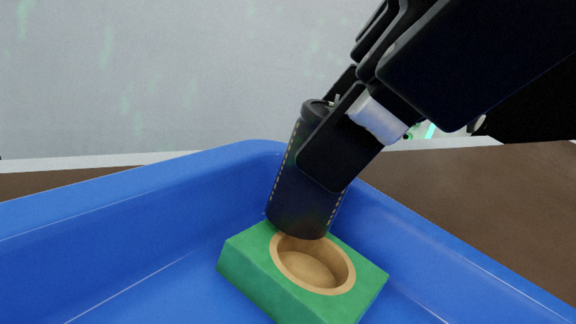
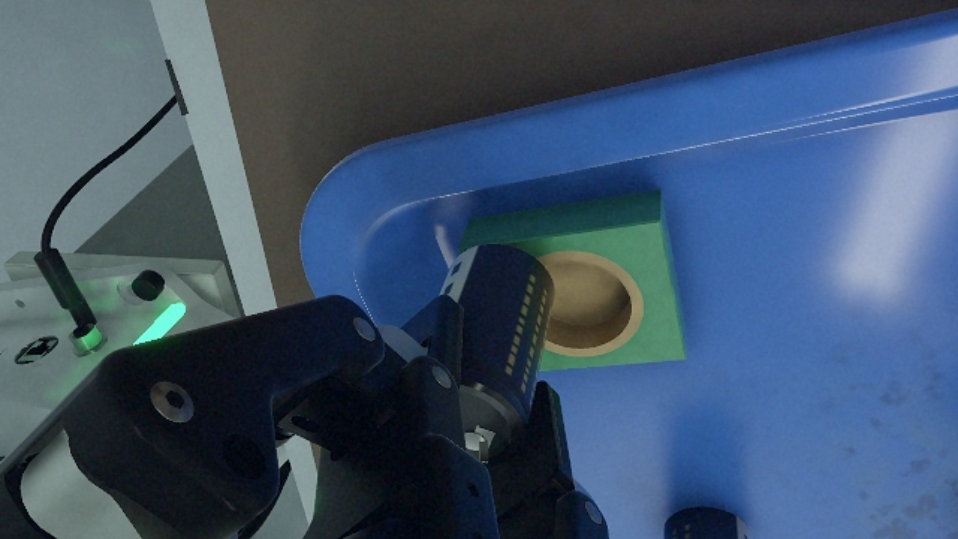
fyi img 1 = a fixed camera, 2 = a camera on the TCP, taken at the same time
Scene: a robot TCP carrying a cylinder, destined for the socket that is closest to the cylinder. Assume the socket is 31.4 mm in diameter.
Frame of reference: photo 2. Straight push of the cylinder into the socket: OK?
No. Move the cylinder 21.3 mm right and 3.5 mm to the far side. Then guide it straight in.
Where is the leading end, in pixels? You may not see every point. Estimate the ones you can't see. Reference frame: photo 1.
(296, 218)
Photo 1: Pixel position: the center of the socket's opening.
(313, 258)
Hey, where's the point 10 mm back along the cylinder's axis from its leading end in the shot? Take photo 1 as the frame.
(303, 200)
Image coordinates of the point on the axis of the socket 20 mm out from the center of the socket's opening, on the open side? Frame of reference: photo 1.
(332, 220)
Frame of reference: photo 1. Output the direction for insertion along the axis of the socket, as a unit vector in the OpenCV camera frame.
[-0.34, 0.84, 0.41]
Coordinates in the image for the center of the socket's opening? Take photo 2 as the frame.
(574, 306)
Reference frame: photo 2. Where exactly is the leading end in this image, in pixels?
(501, 286)
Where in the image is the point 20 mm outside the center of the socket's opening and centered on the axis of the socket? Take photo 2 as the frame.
(567, 353)
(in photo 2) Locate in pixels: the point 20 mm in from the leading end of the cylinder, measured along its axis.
(486, 334)
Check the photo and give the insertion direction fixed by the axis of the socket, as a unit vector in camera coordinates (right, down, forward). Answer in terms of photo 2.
[0.20, -0.58, 0.79]
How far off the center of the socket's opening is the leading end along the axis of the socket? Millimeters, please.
3.1 mm
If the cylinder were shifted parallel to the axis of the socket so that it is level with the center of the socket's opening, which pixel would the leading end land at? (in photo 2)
(503, 280)
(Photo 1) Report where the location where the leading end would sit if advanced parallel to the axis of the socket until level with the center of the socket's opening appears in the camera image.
(293, 224)
